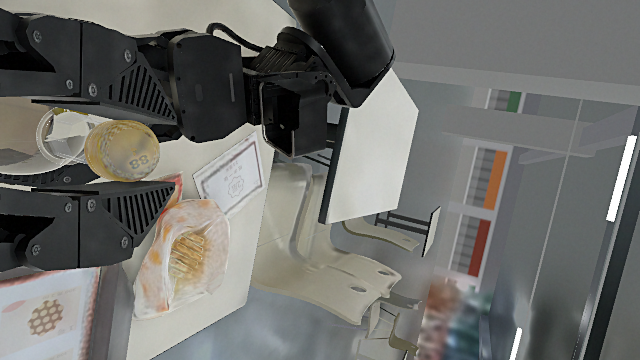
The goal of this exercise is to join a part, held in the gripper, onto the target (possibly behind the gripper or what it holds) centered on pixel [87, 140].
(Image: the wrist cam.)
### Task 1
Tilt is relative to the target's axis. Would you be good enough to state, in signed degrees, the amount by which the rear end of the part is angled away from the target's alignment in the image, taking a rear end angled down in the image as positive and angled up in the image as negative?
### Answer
-4.5°
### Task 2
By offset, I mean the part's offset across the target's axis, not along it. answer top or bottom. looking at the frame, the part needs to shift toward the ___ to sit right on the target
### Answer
top
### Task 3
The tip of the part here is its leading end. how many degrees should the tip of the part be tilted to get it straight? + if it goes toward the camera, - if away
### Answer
+17.4°
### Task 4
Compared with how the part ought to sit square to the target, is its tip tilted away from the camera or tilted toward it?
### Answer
Away from the camera
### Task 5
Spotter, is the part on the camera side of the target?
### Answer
No
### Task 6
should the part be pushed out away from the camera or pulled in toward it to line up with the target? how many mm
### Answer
pulled in toward the camera, 3.4 mm
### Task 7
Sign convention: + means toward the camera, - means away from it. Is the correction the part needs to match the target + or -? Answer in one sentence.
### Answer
The correction is +.
